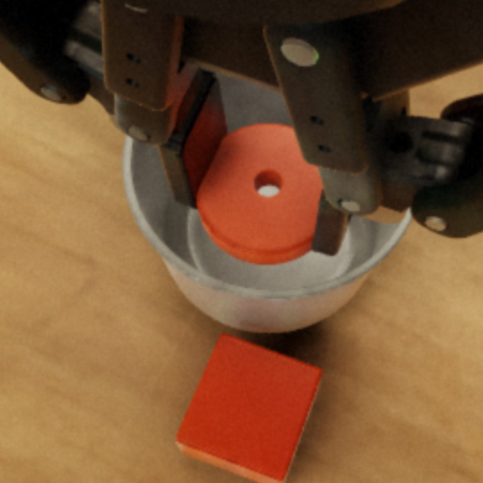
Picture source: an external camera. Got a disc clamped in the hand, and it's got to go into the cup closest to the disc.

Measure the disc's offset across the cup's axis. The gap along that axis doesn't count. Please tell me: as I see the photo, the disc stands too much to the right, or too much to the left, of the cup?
Too much to the left
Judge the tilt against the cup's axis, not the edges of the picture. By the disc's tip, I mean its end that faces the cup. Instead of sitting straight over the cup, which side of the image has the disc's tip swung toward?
Right
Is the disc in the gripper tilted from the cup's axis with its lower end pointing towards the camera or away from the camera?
away
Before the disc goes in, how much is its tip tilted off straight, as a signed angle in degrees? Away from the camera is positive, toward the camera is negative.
+3.2°
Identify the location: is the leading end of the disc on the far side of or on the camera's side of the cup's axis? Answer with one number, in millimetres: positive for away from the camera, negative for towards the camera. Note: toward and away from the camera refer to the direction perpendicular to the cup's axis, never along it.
-17
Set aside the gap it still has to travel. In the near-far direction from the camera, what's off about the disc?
It's too near the camera.
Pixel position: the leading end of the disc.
(268, 200)
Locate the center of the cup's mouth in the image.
(277, 155)
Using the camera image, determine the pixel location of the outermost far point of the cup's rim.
(285, 43)
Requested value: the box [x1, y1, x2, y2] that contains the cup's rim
[132, 43, 413, 289]
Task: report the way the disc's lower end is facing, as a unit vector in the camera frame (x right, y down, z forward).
[-0.11, 0.42, 0.90]
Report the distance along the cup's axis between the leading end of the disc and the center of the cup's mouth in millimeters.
6 mm
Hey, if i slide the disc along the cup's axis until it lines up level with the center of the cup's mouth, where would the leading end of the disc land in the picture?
(268, 209)
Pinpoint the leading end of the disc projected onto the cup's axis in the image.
(278, 145)
